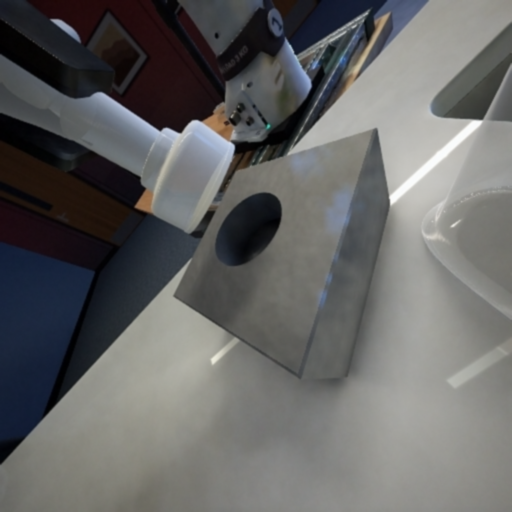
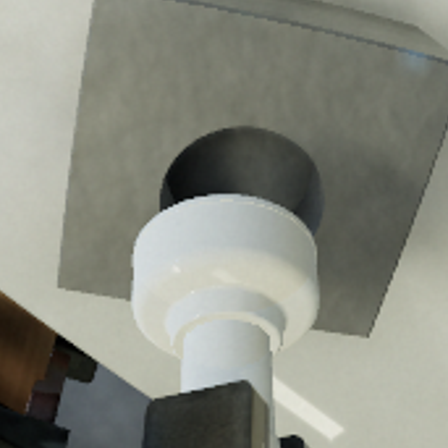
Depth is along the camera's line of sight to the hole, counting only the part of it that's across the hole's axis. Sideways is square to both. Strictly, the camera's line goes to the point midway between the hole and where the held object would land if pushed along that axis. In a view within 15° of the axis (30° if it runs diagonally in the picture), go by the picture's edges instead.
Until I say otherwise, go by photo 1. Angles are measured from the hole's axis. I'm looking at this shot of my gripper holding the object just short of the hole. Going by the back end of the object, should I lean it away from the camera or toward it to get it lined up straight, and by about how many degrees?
Toward the camera, 14°

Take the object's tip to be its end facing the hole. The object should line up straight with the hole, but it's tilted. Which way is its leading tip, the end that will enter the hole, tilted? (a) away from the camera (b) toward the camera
b

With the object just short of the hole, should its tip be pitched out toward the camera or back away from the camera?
Back away from the camera

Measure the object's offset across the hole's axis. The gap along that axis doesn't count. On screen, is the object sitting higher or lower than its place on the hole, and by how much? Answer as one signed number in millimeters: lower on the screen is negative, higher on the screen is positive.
+2 mm

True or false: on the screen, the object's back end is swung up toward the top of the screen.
False

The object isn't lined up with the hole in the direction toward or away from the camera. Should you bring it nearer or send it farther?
Nearer

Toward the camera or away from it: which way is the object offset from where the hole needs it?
Away
